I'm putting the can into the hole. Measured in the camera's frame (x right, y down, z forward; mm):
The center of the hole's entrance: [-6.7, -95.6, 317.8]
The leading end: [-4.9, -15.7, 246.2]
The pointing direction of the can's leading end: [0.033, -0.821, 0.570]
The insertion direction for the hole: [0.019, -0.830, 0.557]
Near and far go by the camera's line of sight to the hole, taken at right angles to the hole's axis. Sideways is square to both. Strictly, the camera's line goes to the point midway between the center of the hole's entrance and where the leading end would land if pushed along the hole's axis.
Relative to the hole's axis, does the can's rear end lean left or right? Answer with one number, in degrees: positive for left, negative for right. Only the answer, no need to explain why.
1

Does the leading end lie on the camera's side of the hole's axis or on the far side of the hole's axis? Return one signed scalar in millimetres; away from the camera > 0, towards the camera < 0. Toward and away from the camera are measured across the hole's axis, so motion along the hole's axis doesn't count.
-15.1

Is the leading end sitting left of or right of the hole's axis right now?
right

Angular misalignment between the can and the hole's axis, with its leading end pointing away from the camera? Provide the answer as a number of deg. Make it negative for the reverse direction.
1
